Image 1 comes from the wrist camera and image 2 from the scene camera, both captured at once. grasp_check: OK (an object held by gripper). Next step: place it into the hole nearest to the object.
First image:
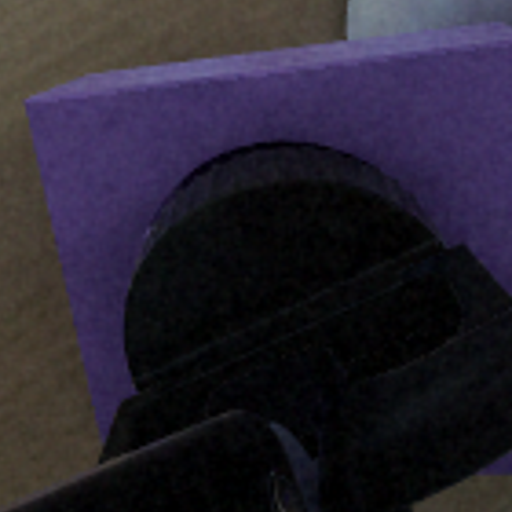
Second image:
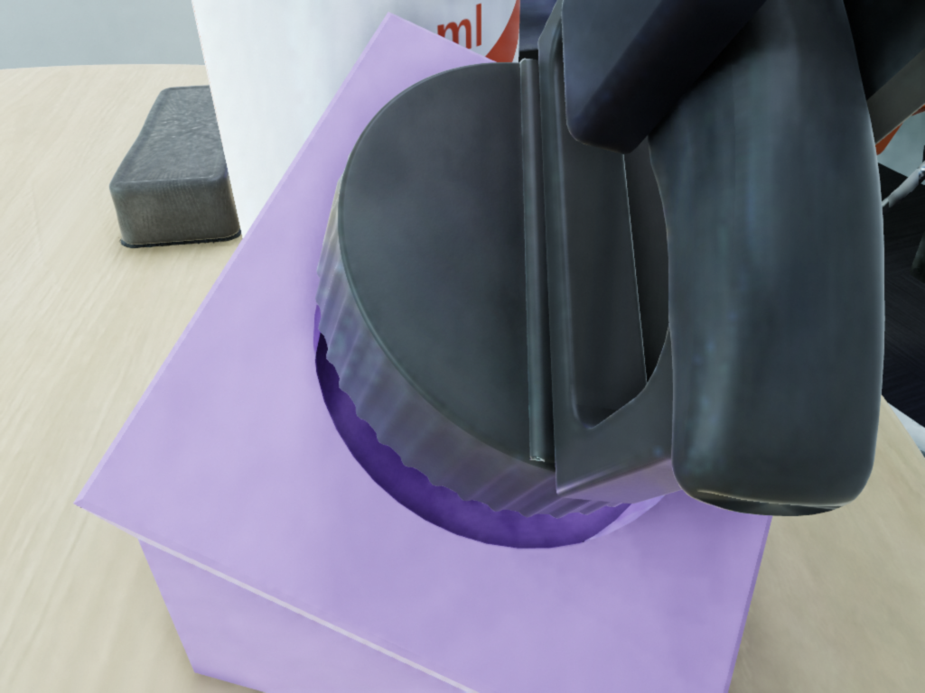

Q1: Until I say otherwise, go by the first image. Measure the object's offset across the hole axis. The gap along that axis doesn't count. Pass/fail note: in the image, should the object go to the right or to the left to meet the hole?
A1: To the left
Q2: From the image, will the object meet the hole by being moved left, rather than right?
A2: Yes
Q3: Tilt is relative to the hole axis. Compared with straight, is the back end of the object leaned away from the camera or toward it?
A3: Away from the camera
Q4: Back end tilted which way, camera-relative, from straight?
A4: Away from the camera.
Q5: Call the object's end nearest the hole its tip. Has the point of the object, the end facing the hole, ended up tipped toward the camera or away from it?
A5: Toward the camera
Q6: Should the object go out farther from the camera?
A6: Yes
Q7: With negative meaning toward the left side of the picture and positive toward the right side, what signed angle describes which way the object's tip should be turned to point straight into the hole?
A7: +9°
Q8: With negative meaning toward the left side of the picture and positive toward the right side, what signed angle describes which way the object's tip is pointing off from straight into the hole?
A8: -9°
